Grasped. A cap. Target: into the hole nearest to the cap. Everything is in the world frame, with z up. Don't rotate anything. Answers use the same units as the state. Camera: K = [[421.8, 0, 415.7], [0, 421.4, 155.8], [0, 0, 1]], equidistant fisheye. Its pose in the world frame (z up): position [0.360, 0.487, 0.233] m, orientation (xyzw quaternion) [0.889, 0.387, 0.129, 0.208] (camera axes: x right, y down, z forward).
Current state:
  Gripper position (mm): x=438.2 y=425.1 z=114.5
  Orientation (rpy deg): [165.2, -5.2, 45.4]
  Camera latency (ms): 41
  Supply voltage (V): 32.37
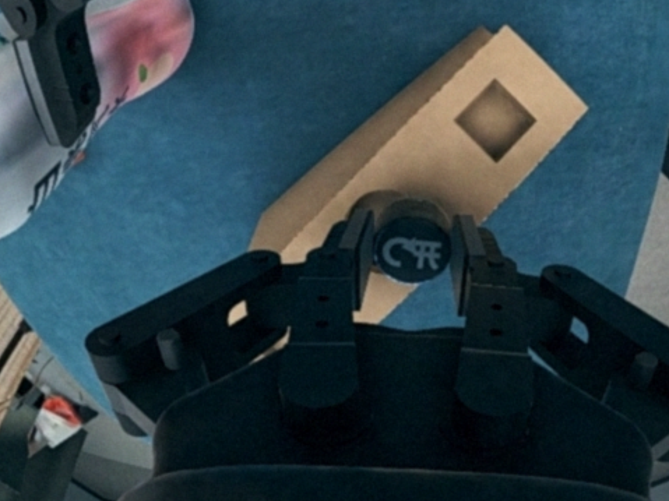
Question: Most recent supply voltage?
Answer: 32.37 V
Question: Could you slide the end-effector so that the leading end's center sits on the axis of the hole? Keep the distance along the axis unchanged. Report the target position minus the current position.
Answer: x=-6.5 y=-9.5 z=0.1
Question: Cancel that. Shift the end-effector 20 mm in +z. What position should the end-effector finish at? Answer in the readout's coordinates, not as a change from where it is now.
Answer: x=438.2 y=425.1 z=134.5
